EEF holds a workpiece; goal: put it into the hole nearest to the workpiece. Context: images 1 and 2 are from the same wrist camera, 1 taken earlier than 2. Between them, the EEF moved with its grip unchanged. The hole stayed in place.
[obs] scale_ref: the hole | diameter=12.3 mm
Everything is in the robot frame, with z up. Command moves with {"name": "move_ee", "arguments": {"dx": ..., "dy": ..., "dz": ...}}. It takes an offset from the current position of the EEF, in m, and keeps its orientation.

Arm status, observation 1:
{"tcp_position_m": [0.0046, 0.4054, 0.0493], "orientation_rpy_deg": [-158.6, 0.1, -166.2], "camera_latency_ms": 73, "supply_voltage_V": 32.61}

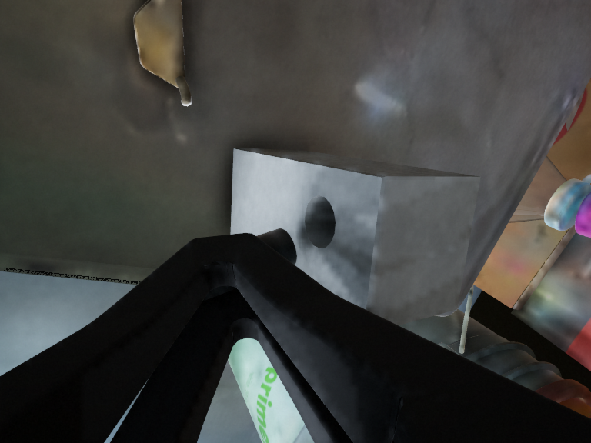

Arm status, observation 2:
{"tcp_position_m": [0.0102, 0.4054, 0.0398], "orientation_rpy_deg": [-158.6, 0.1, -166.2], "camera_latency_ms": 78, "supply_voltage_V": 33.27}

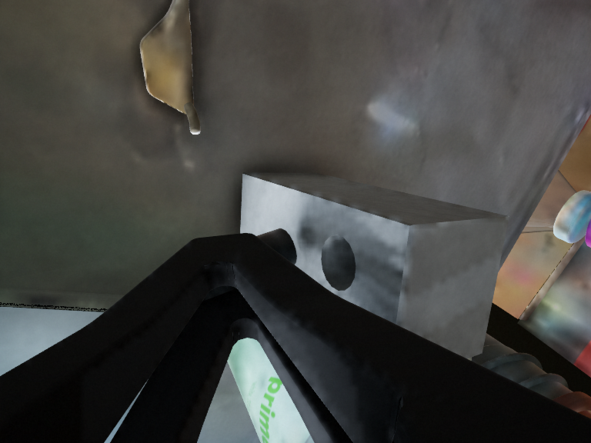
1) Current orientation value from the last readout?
[-158.6, 0.1, -166.2]
